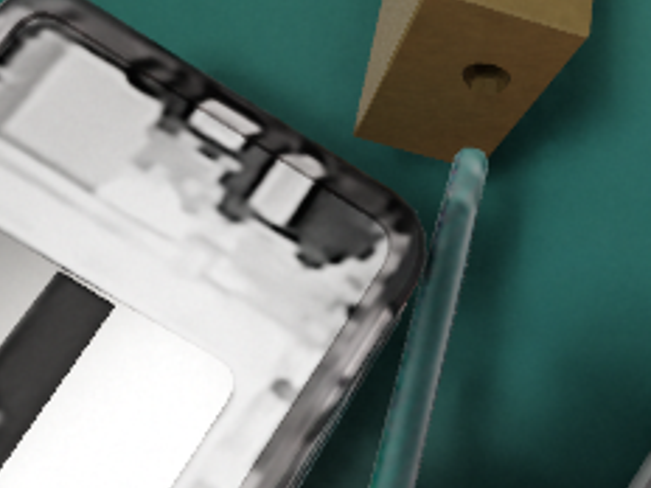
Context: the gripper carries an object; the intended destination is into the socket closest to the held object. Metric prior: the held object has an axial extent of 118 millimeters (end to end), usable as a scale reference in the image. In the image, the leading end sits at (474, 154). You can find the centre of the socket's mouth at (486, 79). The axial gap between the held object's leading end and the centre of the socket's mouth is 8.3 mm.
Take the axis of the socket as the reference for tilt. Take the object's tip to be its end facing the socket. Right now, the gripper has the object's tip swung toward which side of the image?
Right
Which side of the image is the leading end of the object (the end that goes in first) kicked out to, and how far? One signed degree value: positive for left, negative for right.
-5°
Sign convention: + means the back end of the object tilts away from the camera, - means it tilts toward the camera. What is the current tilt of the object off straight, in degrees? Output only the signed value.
+6
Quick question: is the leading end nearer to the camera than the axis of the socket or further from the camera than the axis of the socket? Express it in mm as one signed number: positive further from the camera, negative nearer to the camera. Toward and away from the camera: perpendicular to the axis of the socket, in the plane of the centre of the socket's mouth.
+9.7
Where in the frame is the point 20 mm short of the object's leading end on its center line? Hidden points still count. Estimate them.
(445, 273)
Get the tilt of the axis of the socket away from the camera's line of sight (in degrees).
58
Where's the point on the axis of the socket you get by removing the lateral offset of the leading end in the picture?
(479, 125)
